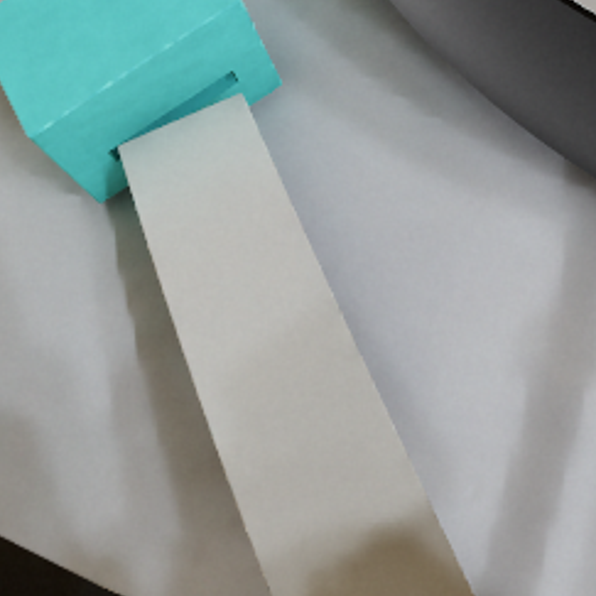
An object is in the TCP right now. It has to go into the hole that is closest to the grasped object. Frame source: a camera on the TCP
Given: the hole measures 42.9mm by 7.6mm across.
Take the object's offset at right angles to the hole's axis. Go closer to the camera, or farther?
Farther.
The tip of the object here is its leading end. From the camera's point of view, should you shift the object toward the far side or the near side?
The far side
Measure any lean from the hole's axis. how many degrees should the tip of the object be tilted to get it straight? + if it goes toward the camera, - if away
+16.0°
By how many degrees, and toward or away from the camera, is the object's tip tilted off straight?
16.0 degrees, away from the camera.
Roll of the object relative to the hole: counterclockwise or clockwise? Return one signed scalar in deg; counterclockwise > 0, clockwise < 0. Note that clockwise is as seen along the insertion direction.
-6.9
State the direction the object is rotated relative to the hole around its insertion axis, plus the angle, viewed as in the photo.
clockwise, 6.9°
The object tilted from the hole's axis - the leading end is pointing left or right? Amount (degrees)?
7.8° right
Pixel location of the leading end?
[180, 121]
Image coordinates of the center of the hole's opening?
[173, 116]
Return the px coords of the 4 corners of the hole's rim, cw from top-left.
[107, 152], [232, 70], [239, 82], [116, 162]
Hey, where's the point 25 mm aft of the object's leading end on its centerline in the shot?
[203, 182]
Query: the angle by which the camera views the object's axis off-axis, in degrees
44.1
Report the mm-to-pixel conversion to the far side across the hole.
1.8
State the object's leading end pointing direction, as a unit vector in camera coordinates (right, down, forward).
[-0.38, -0.68, 0.62]
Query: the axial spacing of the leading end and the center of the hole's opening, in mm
5.8
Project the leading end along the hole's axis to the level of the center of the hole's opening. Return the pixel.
[171, 106]
